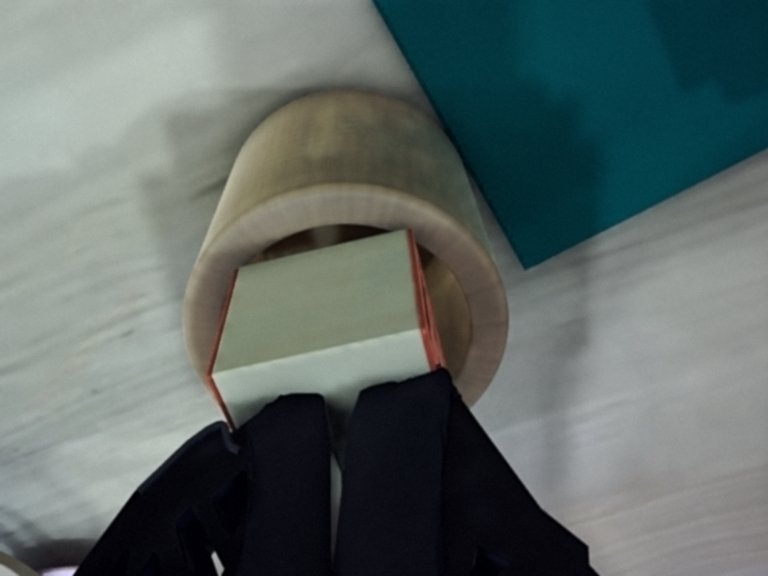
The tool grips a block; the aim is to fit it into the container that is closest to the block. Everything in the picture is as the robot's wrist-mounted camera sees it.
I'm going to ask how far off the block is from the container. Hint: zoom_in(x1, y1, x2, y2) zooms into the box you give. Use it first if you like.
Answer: zoom_in(160, 110, 620, 570)
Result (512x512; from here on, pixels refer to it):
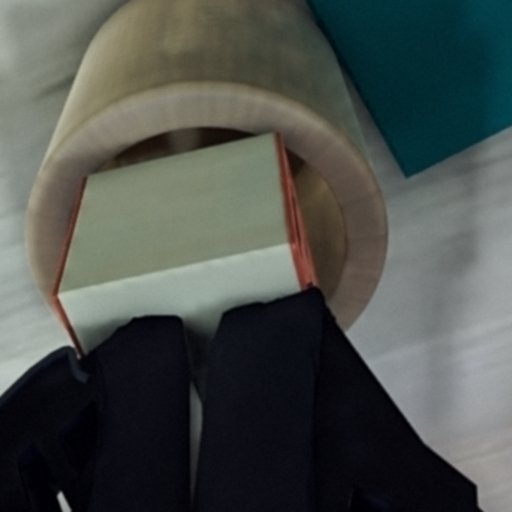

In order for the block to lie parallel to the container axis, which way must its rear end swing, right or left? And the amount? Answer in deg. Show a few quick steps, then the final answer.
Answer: Leading end at (205, 231)
20 mm back along its center line: (204, 313)
If it were straight, that would be at (203, 310)
The difference has a component of 0.6 px right
At about 7.37 px/mm, that's 0.6 / 7.37 = 0.1 mm
Its rear end leans asin(0.1 / 20) = 0° that way
Answer: 0°

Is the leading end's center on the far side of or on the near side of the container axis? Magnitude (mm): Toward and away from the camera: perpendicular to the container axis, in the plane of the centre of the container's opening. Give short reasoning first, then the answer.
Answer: Leading end at (205, 231), container at (208, 253)
Gap along the axis ≈ 1.0 mm
Pushed straight in, it lands at (206, 227)
Its miss has a component of 25.8 px to the near side
Scale that way ≈ 5.28 px/mm
Offset = 25.8 / 5.28 = 4.9 mm
Answer: near side, 4.9 mm

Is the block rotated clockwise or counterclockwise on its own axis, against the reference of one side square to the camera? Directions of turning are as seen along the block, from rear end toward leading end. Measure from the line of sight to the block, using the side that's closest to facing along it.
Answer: counterclockwise

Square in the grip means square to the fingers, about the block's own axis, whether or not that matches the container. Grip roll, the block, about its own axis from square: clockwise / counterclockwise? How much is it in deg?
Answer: counterclockwise, 8°

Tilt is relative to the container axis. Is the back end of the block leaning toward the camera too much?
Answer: No

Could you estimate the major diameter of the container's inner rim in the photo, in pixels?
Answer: 277 px

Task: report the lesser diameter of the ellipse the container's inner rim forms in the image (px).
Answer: 230 px

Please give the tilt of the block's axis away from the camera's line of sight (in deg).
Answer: 34°

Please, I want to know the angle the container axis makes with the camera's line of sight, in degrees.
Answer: 34°

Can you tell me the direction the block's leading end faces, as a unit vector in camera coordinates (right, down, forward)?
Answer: [-0.03, -0.53, 0.85]

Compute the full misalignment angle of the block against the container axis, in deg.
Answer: 2°
